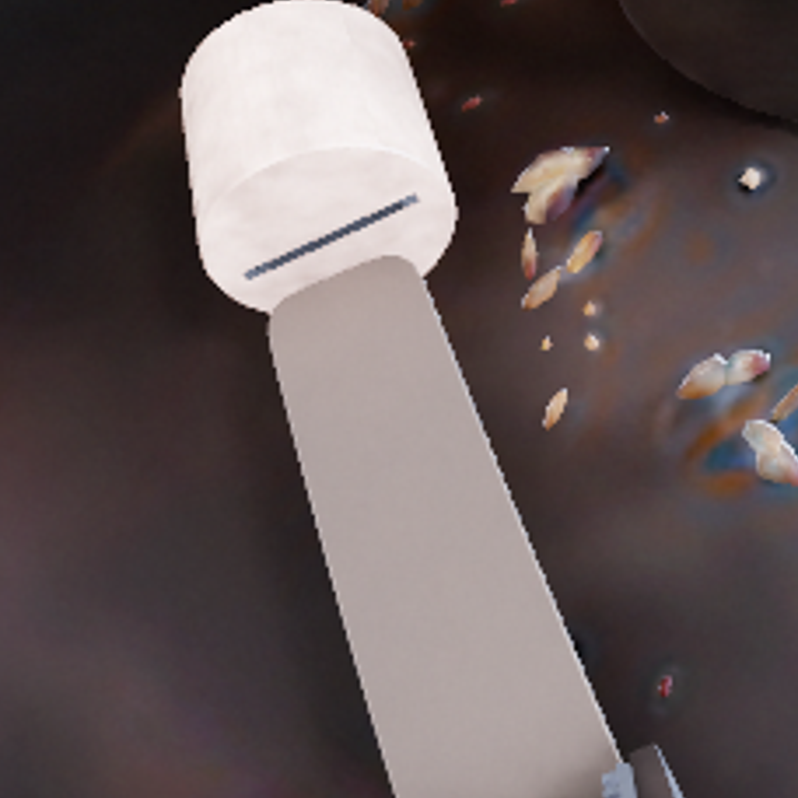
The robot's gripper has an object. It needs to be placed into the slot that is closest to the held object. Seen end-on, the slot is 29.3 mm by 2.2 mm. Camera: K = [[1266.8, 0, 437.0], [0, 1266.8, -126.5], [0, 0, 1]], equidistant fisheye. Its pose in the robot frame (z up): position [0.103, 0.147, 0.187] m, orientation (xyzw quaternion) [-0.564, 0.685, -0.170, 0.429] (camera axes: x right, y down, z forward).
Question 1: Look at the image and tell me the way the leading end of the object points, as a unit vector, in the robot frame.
[0.95, 0.31, 0.02]

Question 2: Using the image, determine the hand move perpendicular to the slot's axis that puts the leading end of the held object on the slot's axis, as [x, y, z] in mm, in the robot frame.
[0.1, -0.5, -0.5]

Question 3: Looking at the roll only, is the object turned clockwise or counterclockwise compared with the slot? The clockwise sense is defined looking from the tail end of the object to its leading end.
Clockwise

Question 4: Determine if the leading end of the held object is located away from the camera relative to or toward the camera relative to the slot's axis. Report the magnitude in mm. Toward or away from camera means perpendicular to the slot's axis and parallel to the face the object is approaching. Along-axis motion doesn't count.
0.3 mm toward

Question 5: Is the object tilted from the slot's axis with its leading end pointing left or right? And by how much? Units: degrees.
3.2° left

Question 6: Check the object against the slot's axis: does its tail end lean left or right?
Right

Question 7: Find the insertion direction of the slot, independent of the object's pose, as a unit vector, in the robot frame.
[0.97, 0.25, 0.00]
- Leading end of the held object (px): (334, 275)
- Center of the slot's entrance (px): (329, 238)
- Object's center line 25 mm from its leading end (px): (371, 390)
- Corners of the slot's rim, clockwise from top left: (255, 267), (400, 200), (405, 207), (261, 274)
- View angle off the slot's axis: 49.4°
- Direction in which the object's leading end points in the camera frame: [-0.29, -0.52, 0.81]

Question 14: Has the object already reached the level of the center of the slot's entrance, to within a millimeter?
No
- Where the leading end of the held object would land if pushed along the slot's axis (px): (326, 238)
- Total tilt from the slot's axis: 3.2°
